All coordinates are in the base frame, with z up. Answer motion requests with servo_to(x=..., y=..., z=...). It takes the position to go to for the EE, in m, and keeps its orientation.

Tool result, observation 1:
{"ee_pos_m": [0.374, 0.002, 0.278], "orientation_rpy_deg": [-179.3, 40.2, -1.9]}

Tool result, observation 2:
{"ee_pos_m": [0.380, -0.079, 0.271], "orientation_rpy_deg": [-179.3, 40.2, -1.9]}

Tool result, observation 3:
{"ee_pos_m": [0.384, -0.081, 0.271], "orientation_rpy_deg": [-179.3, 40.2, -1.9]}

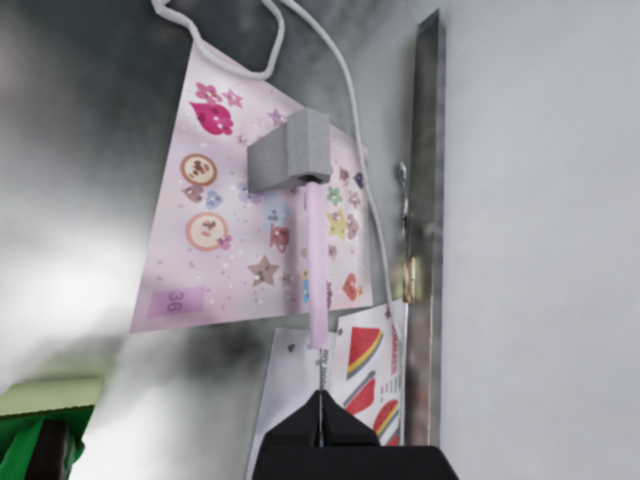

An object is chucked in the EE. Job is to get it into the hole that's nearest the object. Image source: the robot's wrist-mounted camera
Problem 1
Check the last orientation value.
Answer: [-179.3, 40.2, -1.9]
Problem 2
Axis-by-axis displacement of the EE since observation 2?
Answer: [0.004, -0.002, 0.000]
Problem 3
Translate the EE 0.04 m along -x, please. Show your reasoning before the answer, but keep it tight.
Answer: Now at [0.384, -0.081, 0.271]
Move by [-0.040, 0.000, 0.000]
x: 0.384 - 0.040 = 0.344
y: -0.081 + 0.000 = -0.081
z: 0.271 + 0.000 = 0.271
Answer: servo_to(x=0.344, y=-0.081, z=0.271)
